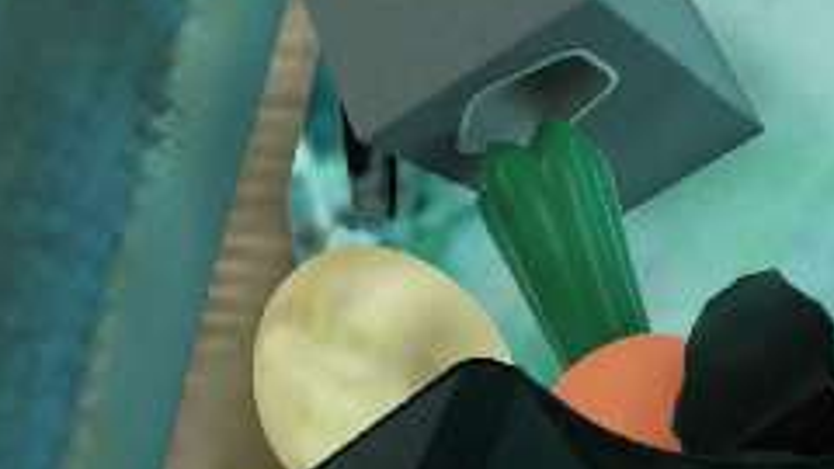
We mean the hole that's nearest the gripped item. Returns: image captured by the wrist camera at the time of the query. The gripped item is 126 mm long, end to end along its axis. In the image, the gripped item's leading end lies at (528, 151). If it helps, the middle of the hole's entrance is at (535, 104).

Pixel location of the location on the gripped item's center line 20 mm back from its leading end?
(584, 280)
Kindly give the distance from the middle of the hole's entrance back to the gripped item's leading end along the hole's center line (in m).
0.0056
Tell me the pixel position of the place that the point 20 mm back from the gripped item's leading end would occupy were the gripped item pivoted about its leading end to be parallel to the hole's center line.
(590, 290)
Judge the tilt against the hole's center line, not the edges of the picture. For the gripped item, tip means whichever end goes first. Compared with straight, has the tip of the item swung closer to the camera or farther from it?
farther
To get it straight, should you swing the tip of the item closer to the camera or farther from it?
closer
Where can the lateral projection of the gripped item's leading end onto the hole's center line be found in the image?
(552, 141)
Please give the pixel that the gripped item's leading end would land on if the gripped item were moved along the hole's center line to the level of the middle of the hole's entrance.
(511, 114)
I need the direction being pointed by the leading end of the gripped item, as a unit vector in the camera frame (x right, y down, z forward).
[-0.33, -0.67, 0.67]
